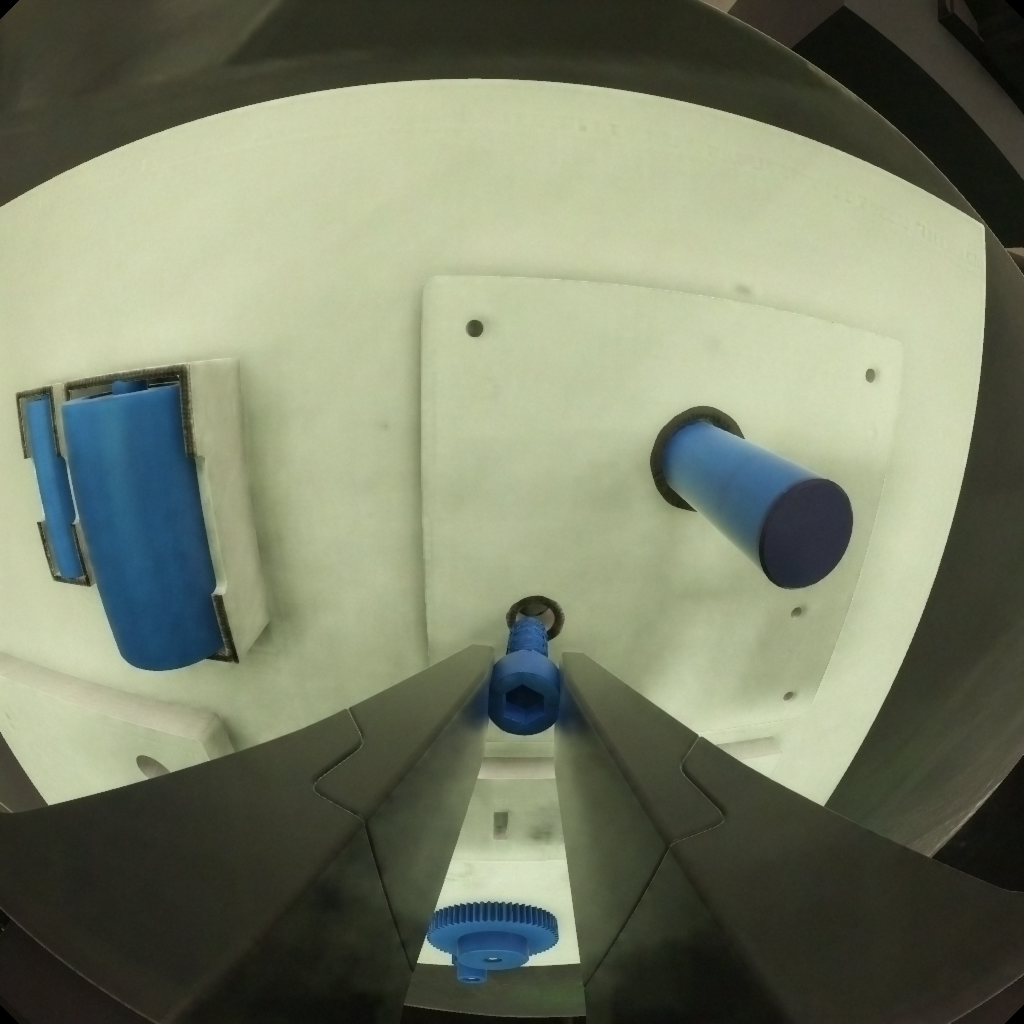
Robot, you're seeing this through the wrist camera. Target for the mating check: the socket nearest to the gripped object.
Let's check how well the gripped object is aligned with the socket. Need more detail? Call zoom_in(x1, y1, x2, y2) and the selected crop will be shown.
zoom_in(430, 600, 640, 810)
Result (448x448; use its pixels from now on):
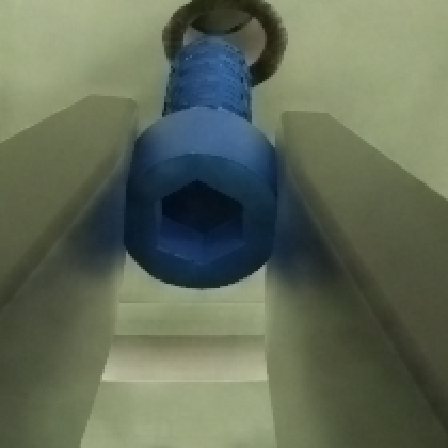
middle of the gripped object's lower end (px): (209,74)
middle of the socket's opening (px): (224,44)
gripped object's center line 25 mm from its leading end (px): (201,205)
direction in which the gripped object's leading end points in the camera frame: [0.06, -0.17, 0.98]
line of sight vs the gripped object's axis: 24 deg
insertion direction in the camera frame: [-0.03, -0.33, 0.94]
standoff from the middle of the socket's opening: 6.8 mm
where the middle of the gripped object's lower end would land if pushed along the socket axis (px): (206,38)
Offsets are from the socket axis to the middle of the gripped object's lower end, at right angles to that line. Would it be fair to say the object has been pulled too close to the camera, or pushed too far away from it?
pulled
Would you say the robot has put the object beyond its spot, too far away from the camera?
No
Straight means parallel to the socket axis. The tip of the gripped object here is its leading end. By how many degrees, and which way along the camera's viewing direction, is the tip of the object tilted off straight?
10° away from the camera
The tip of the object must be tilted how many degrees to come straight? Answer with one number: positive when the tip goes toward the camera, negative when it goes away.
+10°
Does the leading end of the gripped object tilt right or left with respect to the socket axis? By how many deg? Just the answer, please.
right, 4 deg
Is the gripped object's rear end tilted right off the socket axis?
no
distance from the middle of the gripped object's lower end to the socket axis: 2.1 mm
